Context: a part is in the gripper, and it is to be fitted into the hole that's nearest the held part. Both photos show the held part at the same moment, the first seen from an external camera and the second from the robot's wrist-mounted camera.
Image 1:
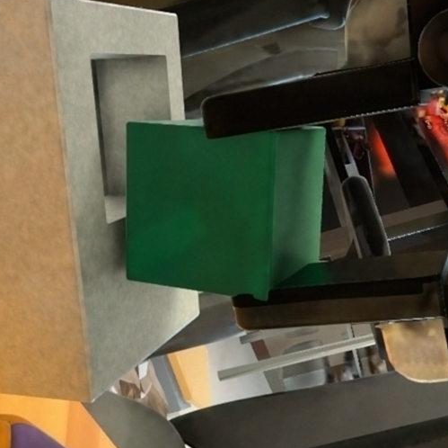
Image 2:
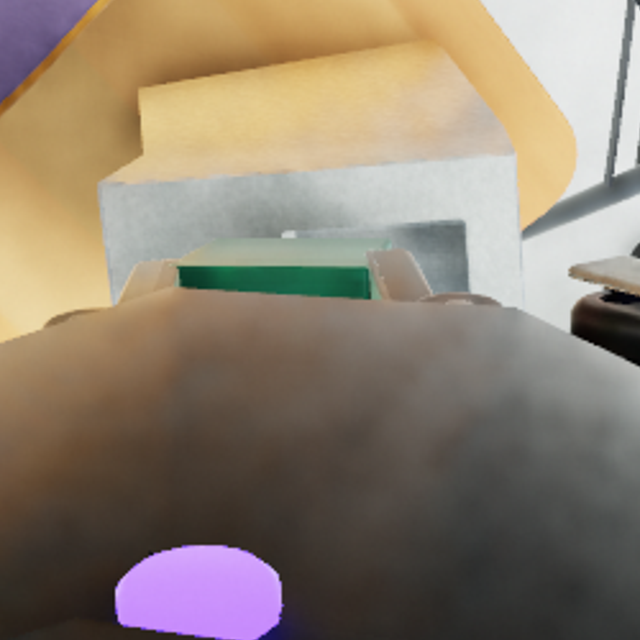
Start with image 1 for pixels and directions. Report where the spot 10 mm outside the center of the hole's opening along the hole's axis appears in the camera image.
[184, 132]
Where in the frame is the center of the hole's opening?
[138, 133]
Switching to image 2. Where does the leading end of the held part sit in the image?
[305, 323]
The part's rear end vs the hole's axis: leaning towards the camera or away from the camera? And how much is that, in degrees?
towards, 2.2°
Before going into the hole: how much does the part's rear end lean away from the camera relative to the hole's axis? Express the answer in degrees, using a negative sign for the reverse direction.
-2.2
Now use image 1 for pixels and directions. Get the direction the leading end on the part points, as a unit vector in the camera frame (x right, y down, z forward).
[-0.94, -0.10, 0.33]
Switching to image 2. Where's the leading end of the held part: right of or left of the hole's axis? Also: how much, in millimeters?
left, 11.7 mm
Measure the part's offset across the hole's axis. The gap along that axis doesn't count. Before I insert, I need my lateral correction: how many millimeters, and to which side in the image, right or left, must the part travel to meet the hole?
11.7 mm, right
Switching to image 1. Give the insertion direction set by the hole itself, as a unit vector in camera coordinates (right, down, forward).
[-0.96, -0.02, 0.29]
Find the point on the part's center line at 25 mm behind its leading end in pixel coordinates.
[279, 205]
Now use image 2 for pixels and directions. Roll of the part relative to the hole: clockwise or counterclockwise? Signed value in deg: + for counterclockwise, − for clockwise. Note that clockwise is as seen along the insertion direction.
-3.4
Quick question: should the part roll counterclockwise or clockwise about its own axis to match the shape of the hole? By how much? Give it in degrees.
counterclockwise, 3.4°
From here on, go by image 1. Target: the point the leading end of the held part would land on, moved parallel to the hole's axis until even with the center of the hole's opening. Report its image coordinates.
[143, 193]
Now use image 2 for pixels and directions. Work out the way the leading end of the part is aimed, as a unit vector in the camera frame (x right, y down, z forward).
[0.17, -0.07, 0.98]
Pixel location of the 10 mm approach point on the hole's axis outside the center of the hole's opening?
[377, 329]
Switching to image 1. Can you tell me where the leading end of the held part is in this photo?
[164, 193]
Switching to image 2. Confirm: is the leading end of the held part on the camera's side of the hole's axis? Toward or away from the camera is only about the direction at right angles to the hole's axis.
no
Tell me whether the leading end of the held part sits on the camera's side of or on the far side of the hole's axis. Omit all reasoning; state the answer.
far side
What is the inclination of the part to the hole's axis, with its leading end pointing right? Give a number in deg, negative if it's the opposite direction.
5.0
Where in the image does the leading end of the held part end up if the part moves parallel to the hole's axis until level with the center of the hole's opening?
[308, 316]
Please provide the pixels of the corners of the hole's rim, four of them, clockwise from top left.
[281, 231], [466, 218], [477, 391], [298, 402]
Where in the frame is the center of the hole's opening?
[380, 312]
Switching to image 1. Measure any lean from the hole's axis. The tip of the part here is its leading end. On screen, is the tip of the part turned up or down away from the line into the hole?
up
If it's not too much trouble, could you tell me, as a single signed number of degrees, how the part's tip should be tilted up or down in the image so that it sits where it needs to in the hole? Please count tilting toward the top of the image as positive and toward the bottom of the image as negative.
-4.4°
